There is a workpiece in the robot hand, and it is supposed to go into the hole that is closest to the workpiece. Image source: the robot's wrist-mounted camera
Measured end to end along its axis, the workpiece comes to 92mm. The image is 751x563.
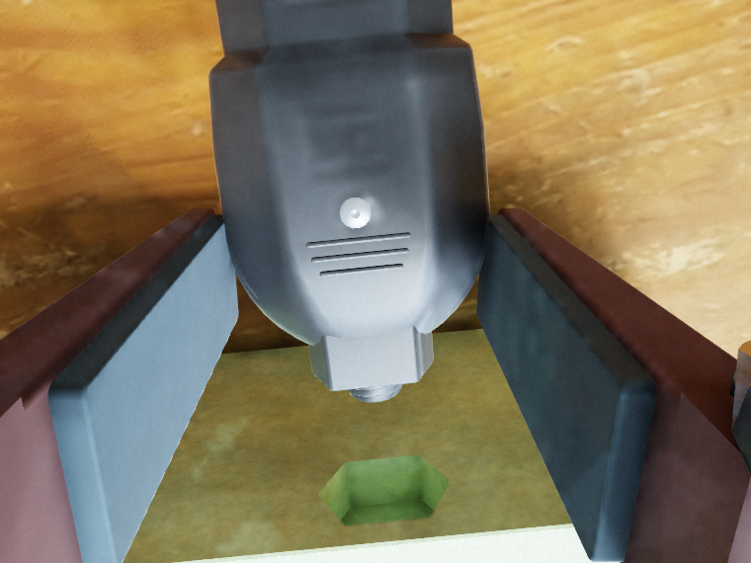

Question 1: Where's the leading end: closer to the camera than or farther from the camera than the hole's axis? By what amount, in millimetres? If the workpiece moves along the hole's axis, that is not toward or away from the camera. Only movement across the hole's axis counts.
closer, 2.3 mm
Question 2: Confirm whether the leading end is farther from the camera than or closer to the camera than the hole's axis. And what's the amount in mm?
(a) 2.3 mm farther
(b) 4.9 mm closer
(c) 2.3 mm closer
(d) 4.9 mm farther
c
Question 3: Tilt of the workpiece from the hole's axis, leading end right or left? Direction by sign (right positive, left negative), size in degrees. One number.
0
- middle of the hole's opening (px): (384, 487)
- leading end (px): (375, 390)
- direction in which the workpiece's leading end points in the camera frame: [0.10, 0.94, 0.31]
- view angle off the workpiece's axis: 62°
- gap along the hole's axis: 23.4 mm
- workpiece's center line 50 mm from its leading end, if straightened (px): (347, 114)
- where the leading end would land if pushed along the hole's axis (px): (386, 494)
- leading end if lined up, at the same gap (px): (373, 384)
